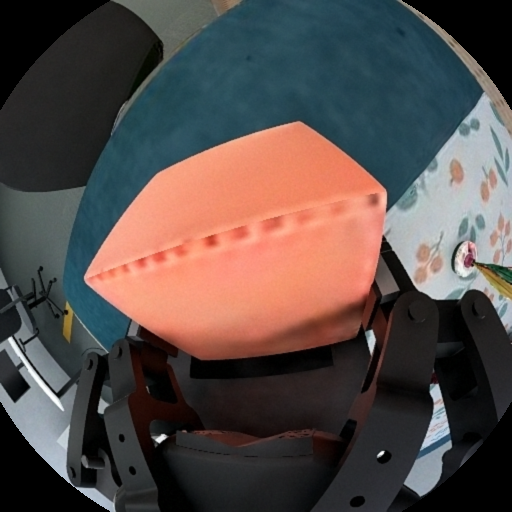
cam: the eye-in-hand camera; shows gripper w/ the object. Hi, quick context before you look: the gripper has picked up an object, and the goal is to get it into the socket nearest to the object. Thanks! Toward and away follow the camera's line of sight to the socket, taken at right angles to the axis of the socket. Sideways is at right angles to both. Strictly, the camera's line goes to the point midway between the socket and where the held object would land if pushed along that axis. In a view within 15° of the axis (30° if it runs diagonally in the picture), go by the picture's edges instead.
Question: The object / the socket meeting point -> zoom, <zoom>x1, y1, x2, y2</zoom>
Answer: <zoom>110, 150, 420, 460</zoom>
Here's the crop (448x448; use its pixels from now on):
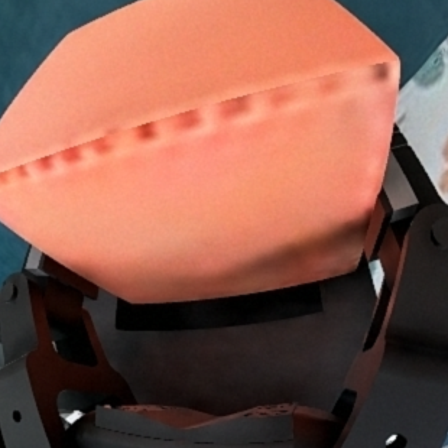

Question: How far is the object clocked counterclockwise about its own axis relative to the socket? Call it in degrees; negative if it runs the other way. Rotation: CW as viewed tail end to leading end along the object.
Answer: 0

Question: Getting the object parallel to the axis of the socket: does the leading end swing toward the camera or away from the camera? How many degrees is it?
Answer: 0°

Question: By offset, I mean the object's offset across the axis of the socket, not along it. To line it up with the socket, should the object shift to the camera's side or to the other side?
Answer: the camera's side

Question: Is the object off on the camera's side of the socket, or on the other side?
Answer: the other side

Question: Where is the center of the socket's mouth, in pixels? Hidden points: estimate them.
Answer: (207, 237)

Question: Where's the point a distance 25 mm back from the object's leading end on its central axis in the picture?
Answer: (207, 162)

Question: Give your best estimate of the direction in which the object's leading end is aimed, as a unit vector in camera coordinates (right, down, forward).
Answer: [0.31, 0.66, 0.69]

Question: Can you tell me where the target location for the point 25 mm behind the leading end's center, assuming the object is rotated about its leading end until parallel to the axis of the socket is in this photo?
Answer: (206, 163)
